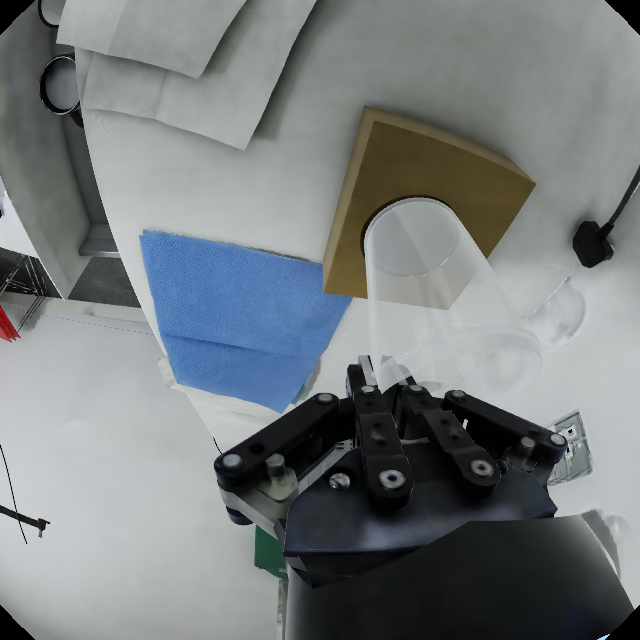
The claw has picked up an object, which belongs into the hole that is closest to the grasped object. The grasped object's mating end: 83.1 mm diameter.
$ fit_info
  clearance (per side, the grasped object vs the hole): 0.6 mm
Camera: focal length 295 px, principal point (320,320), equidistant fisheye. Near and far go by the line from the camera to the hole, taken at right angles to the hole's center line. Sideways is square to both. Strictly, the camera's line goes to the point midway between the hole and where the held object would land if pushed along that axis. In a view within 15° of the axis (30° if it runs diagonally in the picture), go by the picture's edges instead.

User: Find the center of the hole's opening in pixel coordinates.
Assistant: (412,240)

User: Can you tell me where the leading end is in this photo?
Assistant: (413,239)

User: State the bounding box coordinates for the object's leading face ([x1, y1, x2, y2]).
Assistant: [364, 196, 459, 275]

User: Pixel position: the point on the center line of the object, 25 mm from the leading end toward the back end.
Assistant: (420,260)

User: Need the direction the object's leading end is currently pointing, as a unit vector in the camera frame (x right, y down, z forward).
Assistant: [0.00, -0.80, 0.60]

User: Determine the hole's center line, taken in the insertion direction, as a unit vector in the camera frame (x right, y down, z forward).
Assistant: [0.00, -0.81, 0.59]

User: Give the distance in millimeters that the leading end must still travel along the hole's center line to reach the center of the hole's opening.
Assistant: 1.4 mm

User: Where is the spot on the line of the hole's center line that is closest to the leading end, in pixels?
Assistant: (412,241)

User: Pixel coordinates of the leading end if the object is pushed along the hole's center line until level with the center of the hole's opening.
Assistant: (413,238)
